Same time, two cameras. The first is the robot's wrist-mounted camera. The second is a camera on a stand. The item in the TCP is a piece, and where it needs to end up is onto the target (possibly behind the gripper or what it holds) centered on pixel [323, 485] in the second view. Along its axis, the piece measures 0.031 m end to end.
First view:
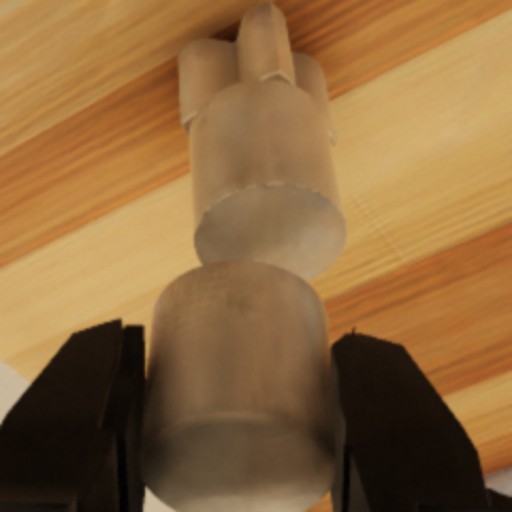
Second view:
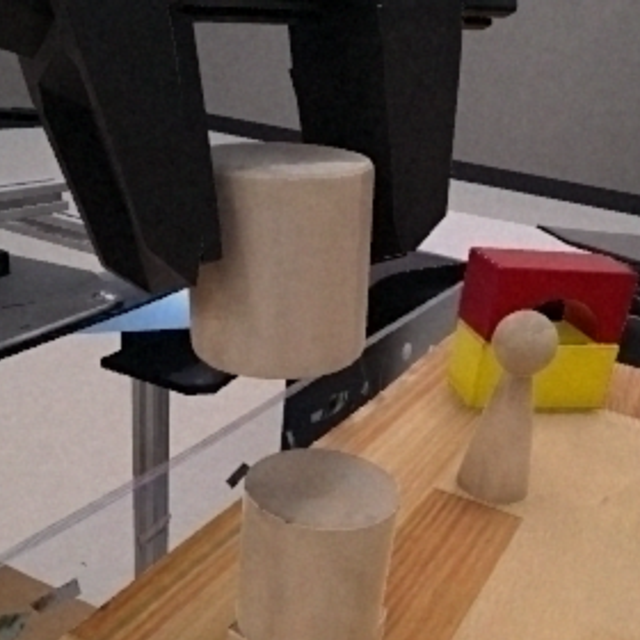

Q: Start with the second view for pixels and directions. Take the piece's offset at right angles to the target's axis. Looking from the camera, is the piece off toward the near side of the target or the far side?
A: Far side
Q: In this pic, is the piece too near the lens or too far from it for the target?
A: Too far
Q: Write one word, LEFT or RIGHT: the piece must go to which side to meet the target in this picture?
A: RIGHT
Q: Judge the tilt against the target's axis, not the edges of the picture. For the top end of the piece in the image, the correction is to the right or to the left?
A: right
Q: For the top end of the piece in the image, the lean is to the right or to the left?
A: left
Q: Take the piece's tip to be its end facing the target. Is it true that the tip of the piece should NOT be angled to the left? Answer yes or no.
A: no
